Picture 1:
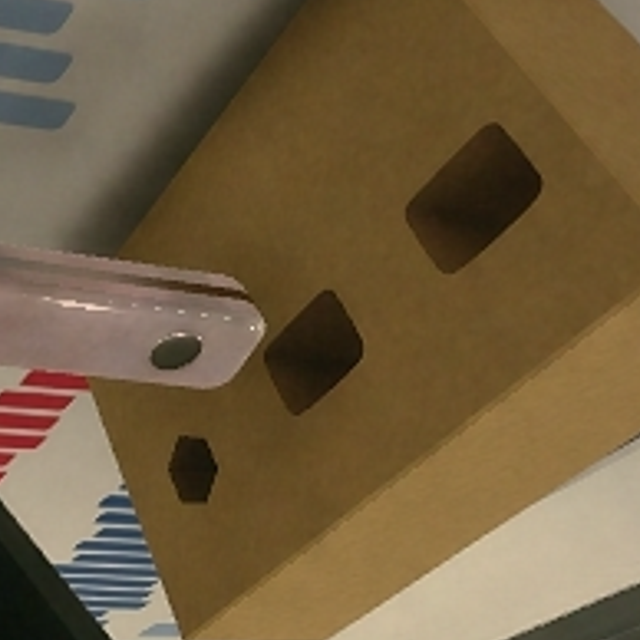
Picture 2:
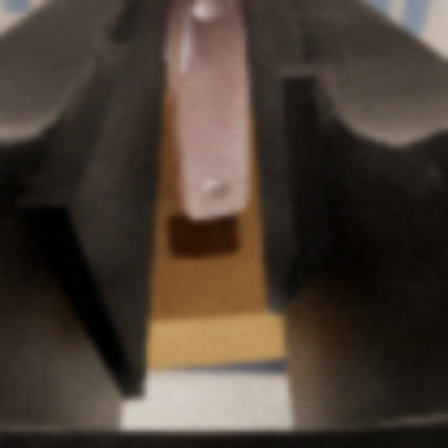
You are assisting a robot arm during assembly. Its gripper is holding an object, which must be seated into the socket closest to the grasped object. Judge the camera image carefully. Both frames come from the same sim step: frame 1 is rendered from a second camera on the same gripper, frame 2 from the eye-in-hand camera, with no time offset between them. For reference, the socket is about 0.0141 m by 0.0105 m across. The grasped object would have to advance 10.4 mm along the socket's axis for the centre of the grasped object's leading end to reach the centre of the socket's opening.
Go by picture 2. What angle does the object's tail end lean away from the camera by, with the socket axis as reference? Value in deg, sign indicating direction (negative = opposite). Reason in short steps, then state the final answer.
If it were straight, the object would be seen about 31° from end-on
It's seen about 34° from end-on
Its tail end leans 34 - 31 = 3° away from the camera, so its leading end points toward the camera
Answer: 3

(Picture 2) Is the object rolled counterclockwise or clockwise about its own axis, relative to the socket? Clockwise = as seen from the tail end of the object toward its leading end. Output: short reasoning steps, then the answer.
Across its leading end, its midline runs from [189, 210] to [236, 200]
Matched to the socket, that would run from [188, 207] to [237, 203]
So it's rolled about 8° counterclockwise
Answer: Counterclockwise

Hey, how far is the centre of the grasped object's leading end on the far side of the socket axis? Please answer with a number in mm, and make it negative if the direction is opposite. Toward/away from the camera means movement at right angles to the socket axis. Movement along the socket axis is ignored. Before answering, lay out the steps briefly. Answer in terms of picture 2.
Picture 2: leading end at [213, 205], socket at [203, 234]
Picture 1: leading end at [247, 336], socket at [311, 353]
Let g be the gap along the axis, d the offset away from picture 2's camera, and s the offset to the right in picture 2
s ≈ 1.9 mm
In picture 2 it looks 5.4 mm out along the axis: 0.5 g + 0.87 d - 0.01 s = 5.4
In picture 1 it looks 6.8 mm out along the axis: 0.74 g + 0.4 d - 0.54 s = 6.8
Solving: g = 10.5 mm, d = 0.2 mm
Answer: 0.2

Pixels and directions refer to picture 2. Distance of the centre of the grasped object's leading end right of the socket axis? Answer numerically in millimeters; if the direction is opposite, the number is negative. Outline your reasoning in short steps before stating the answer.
Leading end at [213, 205], socket at [203, 234]
Gap along the axis ≈ 10.4 mm
Pushed straight in, it lands at [213, 233]
Its miss has a component of 9.7 px right
Scale that way ≈ 5.15 px/mm
Offset = 9.7 / 5.15 = 1.9 mm
Answer: 1.9
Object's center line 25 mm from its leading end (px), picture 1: [51, 312]
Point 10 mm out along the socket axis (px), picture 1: [240, 347]
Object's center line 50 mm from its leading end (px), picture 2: [206, 19]
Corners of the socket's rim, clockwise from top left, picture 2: [165, 214], [236, 208], [242, 254], [169, 260]
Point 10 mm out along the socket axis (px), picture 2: [203, 208]
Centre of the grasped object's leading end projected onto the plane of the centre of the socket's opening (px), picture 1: [321, 343]

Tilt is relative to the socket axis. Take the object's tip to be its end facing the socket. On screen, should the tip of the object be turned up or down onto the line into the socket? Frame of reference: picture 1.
up

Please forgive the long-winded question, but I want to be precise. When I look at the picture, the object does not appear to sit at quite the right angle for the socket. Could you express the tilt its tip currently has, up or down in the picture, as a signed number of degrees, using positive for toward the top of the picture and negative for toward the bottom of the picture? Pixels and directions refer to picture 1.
-2°
